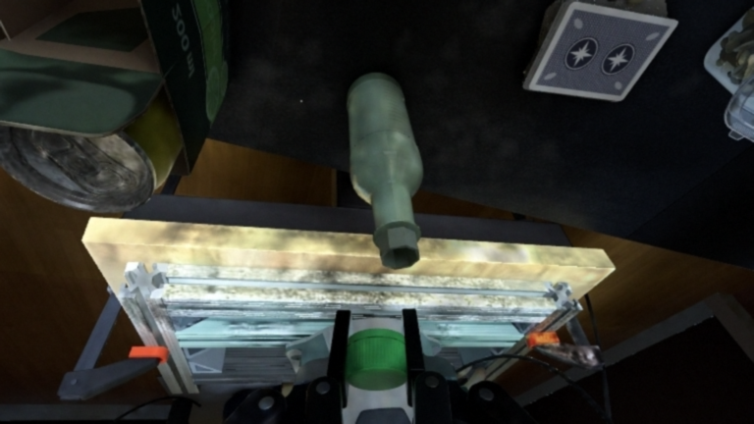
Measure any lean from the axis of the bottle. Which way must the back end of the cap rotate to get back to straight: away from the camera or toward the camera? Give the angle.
Away from the camera, 3°
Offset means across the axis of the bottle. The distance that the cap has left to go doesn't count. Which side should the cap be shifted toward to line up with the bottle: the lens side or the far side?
the lens side
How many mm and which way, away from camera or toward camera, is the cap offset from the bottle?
2.1 mm away from the camera.
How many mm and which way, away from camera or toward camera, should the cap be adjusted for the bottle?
2.1 mm toward the camera.
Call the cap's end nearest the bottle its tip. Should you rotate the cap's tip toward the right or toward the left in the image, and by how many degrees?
Toward the left, 3°
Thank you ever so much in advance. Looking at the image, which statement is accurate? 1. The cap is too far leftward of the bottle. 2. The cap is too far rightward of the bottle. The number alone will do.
1
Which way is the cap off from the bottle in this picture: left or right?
left
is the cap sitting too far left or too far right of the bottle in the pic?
too far left
